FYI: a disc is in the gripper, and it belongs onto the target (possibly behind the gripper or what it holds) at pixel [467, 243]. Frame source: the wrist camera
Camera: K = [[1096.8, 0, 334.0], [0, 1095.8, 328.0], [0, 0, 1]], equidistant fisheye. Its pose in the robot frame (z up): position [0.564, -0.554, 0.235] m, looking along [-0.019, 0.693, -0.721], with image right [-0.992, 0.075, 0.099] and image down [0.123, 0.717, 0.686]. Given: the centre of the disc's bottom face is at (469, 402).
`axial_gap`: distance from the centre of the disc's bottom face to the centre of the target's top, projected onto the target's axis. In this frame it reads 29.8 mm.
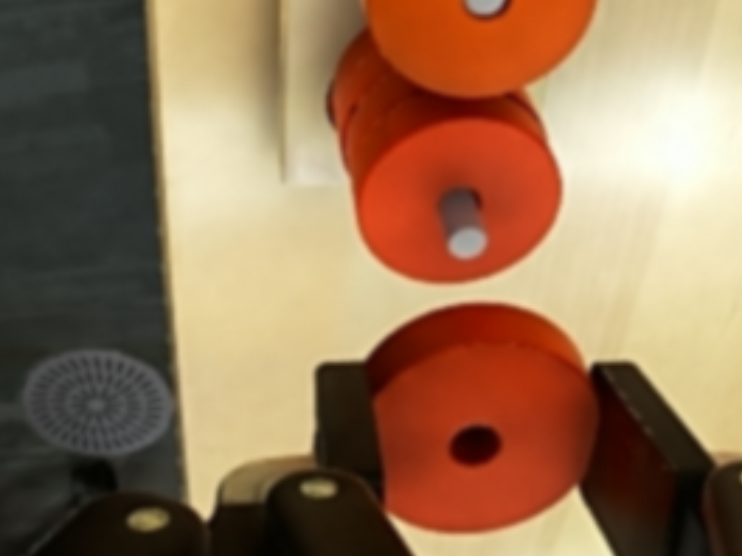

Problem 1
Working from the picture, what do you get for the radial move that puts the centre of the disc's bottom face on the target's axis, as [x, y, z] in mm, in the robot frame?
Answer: [-5.3, -6.0, 0.0]
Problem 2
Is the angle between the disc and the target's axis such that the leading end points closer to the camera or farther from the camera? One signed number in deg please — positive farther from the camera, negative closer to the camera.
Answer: 10
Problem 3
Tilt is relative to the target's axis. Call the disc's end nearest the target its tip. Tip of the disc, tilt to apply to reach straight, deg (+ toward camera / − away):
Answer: 10°
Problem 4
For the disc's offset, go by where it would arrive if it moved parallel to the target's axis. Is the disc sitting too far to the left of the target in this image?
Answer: Yes
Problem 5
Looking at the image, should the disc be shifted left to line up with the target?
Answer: No
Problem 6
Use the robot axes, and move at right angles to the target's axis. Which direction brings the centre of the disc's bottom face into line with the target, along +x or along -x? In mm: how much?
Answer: -x, 5.3 mm
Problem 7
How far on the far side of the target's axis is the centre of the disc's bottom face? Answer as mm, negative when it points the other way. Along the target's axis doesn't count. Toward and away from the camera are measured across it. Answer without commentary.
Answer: 4.8
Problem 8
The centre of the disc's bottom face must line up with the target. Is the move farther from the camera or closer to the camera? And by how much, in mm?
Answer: Closer, 4.8 mm
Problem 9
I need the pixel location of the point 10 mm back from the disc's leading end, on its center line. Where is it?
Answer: (479, 444)
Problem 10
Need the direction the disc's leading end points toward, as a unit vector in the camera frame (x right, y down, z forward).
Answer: [-0.05, -0.56, 0.83]
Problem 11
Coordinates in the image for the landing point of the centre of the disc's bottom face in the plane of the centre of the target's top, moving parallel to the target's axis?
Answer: (437, 274)
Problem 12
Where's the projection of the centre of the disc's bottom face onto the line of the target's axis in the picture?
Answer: (505, 370)
